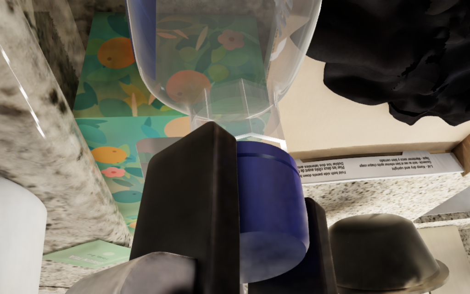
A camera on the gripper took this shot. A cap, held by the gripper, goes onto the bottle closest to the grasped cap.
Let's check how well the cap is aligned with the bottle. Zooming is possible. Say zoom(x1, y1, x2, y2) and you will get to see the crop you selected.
zoom(90, 44, 340, 294)
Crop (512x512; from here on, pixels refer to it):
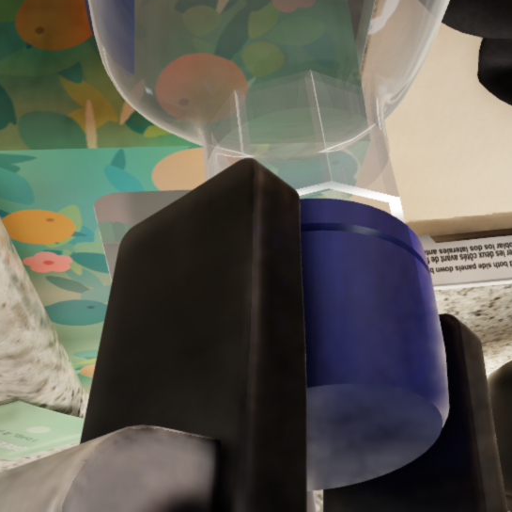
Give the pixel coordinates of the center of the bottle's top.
[311, 238]
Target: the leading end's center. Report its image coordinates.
[299, 279]
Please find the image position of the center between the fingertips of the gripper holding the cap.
[313, 286]
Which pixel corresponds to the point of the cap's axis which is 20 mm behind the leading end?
[322, 430]
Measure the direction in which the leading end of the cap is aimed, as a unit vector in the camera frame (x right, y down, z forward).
[-0.12, -0.73, 0.68]
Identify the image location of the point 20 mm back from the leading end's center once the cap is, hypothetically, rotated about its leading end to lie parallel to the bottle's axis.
[323, 442]
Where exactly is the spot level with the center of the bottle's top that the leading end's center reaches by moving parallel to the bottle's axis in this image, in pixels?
[294, 242]
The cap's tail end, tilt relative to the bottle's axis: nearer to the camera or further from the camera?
nearer
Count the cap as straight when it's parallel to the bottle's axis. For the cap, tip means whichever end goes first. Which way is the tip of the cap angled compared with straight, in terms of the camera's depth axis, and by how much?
Away from the camera, 12°
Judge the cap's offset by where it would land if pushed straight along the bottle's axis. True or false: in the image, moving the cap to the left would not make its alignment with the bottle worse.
False
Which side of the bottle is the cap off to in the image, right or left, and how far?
Left, 2.2 mm
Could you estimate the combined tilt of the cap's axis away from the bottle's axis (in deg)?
12 degrees
